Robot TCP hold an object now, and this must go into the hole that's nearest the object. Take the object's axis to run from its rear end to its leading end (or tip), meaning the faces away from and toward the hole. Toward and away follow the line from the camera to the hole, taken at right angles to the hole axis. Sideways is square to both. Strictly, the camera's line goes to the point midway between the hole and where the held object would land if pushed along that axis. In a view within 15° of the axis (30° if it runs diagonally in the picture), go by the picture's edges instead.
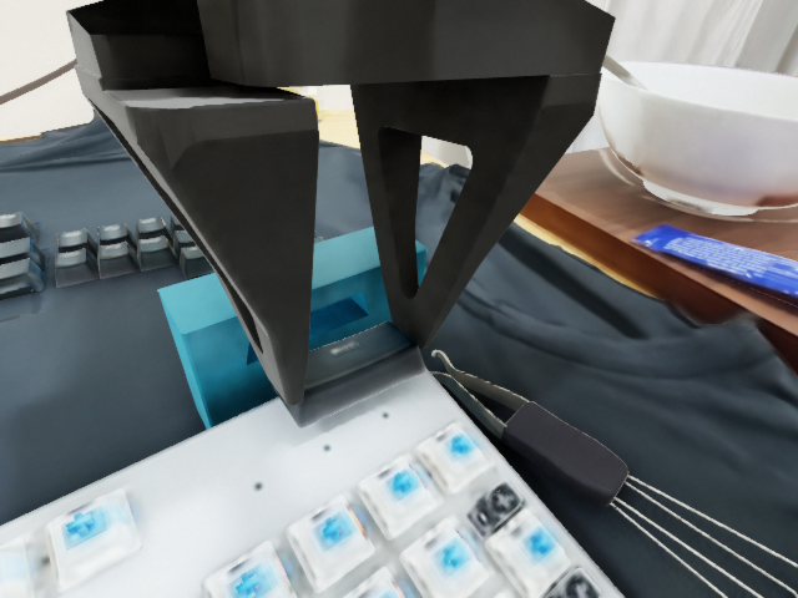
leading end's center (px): (337, 348)
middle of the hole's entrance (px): (311, 325)
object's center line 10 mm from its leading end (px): (354, 367)
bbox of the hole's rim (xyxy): [246, 293, 367, 364]
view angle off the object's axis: 49 degrees
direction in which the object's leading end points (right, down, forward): [-0.59, -0.49, 0.64]
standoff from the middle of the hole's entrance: 13 mm
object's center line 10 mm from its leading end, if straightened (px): (355, 368)
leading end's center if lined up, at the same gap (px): (332, 349)
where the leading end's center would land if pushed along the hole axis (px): (315, 324)
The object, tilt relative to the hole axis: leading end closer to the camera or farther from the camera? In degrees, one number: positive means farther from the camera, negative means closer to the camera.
1
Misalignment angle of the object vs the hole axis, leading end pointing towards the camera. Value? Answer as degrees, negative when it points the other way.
-1
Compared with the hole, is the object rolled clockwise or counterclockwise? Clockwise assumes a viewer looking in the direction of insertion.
clockwise
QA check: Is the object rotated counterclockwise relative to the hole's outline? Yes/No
No
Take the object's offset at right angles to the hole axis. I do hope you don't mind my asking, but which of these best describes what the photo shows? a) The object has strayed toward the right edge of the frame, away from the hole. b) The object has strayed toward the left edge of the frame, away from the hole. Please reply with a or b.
a
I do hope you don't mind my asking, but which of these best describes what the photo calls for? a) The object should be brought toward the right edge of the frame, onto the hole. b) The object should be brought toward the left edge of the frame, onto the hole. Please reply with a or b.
b
